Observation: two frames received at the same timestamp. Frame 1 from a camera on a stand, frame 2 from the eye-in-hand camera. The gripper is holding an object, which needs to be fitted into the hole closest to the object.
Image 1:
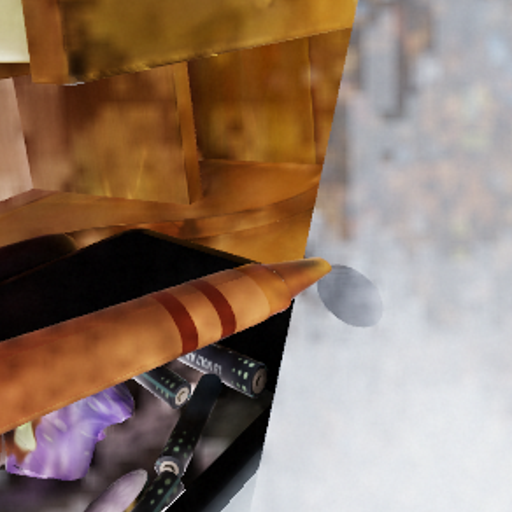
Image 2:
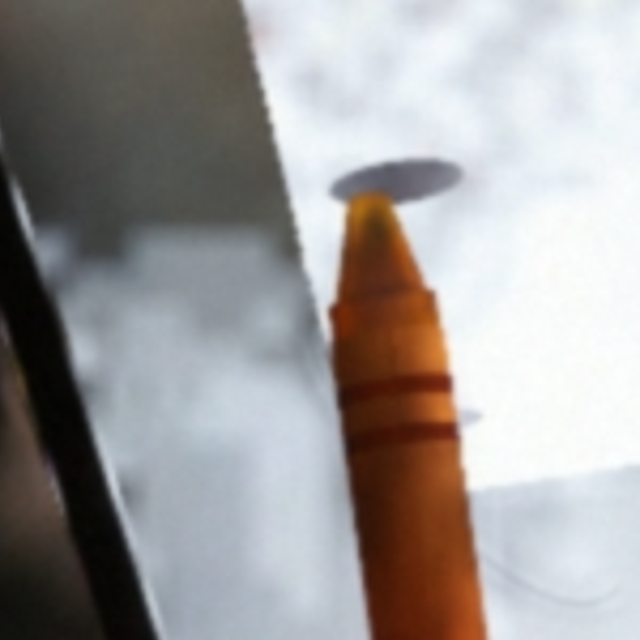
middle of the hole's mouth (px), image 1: [347, 294]
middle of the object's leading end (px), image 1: [323, 264]
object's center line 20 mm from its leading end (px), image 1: [206, 307]
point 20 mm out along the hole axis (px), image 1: [242, 308]
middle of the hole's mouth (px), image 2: [396, 183]
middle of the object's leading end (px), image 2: [367, 196]
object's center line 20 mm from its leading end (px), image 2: [394, 389]
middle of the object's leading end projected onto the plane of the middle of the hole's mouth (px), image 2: [363, 166]
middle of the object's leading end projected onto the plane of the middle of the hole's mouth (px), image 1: [338, 263]
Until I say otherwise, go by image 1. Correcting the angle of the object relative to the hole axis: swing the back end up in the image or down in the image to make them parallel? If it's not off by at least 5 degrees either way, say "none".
up
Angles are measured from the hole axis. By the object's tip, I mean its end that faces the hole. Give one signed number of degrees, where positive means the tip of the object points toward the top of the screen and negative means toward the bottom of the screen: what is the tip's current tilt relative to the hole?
12
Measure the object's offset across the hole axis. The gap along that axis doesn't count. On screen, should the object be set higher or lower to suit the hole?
lower
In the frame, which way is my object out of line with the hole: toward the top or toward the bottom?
top
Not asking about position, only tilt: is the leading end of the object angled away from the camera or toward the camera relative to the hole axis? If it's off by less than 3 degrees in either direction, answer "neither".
toward
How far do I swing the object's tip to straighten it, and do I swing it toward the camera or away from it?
6°, away from the camera
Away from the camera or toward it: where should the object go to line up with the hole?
Toward it
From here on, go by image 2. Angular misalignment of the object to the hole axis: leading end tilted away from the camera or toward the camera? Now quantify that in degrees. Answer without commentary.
toward, 14 degrees
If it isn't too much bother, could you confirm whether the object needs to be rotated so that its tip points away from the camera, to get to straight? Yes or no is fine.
Yes
